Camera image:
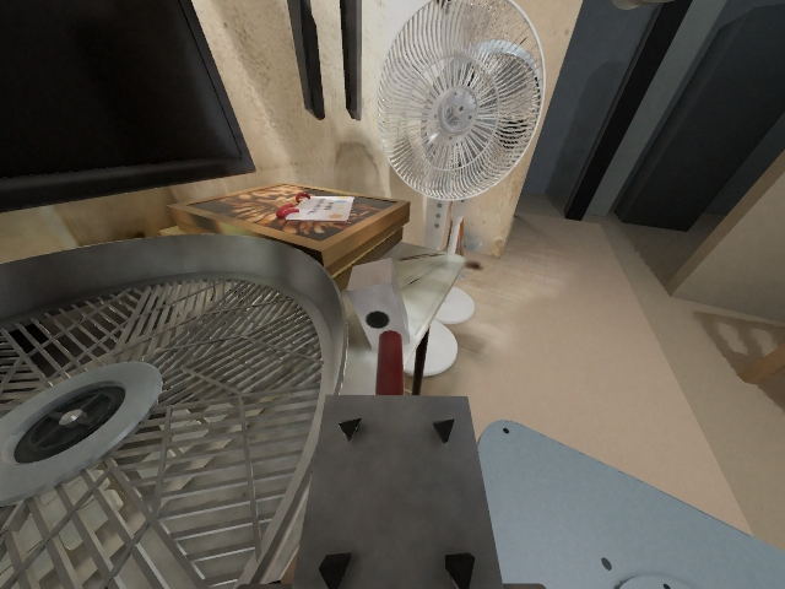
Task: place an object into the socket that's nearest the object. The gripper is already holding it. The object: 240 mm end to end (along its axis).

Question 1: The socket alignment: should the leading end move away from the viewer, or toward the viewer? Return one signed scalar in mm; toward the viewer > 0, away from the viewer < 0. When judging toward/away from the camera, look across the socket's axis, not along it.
0.1
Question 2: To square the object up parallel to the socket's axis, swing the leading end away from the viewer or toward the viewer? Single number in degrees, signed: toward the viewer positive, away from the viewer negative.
-2
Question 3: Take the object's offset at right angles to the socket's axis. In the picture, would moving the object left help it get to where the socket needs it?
Yes
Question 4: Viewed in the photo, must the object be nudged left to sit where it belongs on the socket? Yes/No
Yes
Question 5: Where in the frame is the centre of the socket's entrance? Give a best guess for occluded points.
(377, 320)
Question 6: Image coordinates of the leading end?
(390, 335)
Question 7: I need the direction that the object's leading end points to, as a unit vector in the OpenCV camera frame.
[0.00, -0.62, 0.78]
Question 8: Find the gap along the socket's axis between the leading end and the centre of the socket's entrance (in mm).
19.1 mm
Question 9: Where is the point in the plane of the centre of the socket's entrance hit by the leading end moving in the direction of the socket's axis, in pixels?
(390, 320)
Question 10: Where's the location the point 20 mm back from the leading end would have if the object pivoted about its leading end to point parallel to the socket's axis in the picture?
(390, 353)
